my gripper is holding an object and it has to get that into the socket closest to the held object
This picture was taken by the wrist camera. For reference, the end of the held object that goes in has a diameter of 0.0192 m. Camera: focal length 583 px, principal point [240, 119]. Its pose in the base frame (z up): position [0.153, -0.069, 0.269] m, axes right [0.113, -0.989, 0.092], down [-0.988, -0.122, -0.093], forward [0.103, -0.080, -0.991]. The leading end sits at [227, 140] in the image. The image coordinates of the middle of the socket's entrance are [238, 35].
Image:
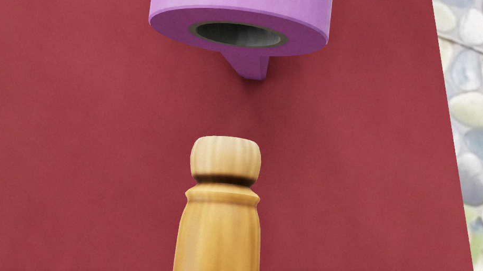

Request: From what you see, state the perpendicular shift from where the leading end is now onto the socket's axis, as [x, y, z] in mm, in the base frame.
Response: [0.0, 0.1, -6.2]
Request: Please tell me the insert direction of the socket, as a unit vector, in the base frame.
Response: [1.00, 0.00, 0.00]
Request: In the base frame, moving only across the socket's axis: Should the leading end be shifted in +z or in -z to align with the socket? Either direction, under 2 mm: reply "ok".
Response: -z
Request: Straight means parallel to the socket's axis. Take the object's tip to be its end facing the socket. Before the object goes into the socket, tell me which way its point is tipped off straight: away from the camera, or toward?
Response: Away
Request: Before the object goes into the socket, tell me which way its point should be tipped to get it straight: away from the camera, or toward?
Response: Toward
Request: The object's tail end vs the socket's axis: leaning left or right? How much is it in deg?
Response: right, 1°
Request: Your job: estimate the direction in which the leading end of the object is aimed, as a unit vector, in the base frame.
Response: [0.99, 0.02, -0.13]
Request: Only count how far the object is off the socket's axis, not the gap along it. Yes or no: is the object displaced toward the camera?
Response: Yes
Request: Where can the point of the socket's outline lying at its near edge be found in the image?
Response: [239, 24]
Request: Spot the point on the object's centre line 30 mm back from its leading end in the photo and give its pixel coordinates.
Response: [216, 257]
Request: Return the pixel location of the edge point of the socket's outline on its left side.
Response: [195, 30]
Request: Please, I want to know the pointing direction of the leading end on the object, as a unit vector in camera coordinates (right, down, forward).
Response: [0.08, -0.97, 0.23]
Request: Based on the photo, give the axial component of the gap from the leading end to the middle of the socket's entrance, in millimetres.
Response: 29.9 mm
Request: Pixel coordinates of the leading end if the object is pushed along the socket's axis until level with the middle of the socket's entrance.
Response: [240, 30]
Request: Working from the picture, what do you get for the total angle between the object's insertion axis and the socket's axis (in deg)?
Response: 8°
